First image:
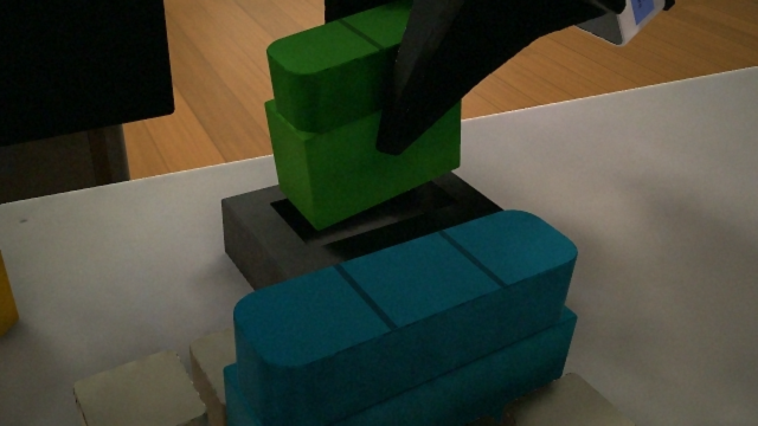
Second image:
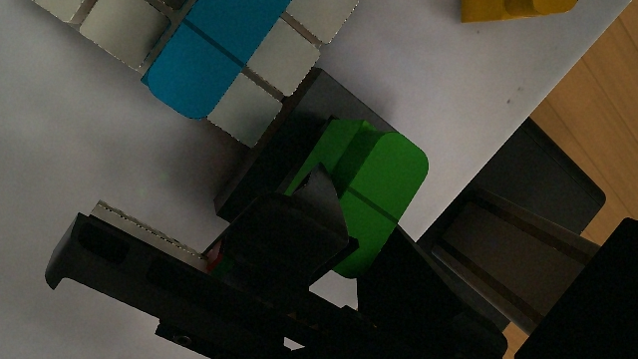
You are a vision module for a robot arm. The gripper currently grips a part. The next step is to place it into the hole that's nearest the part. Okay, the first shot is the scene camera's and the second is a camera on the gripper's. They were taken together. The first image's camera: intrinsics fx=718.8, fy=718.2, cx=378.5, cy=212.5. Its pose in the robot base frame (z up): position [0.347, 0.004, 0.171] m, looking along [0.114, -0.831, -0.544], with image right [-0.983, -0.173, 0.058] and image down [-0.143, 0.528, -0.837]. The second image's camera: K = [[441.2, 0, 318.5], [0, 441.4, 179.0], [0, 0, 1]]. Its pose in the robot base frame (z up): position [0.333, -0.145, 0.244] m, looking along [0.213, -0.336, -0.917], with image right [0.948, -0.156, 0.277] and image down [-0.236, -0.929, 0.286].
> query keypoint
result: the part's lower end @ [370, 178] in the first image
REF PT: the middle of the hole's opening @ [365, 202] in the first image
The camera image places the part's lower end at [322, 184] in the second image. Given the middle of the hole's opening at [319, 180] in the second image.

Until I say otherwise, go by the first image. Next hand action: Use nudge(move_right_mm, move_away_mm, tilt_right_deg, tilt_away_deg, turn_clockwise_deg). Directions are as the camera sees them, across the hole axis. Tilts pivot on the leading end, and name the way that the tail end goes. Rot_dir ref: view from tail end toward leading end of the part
nudge(-1.4, 2.0, 6, 7, 0)
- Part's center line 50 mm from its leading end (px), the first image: [361, 56]
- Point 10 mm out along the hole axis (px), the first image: [367, 180]
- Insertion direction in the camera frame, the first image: [-0.06, 0.84, 0.54]
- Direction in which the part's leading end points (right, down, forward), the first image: [0.05, 0.76, 0.64]
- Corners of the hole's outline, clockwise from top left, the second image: [332, 113], [377, 148], [307, 242], [259, 213]
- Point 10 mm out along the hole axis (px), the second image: [324, 185]
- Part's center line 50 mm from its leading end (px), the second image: [364, 202]
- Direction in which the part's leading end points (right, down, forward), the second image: [-0.34, -0.13, 0.93]
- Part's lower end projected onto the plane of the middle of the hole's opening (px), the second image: [315, 177]
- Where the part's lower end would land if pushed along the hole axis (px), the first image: [369, 205]
